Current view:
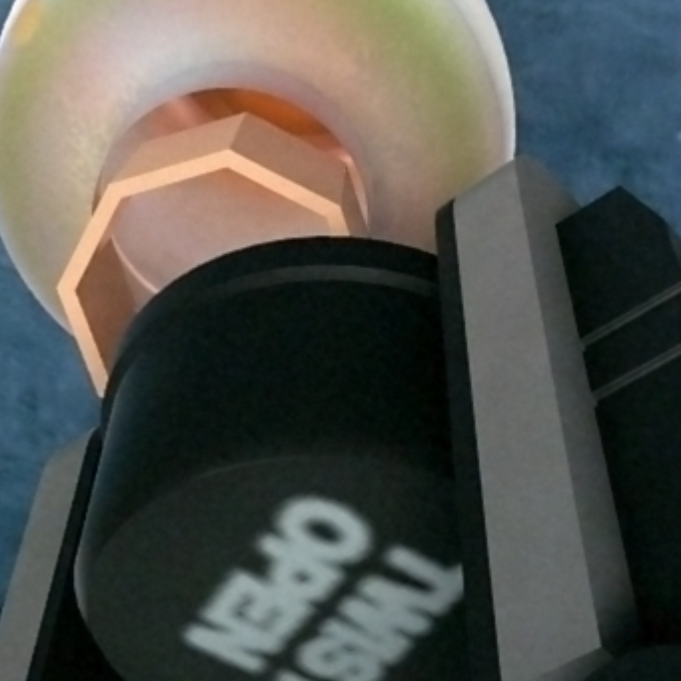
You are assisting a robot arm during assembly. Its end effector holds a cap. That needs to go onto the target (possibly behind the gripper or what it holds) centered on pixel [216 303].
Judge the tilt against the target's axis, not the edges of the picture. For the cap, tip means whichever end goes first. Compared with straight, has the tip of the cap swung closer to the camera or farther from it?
closer

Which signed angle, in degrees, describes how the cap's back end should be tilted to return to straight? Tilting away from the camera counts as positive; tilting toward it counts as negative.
-19°

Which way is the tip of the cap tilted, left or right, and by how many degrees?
Left, 4 degrees

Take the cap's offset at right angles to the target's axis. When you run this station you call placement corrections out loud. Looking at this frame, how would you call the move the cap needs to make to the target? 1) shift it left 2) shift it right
1

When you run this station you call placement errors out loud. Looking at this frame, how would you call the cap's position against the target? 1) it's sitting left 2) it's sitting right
2

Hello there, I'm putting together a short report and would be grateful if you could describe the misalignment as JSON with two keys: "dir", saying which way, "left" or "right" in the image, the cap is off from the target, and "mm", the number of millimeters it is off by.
{"dir": "right", "mm": 11}
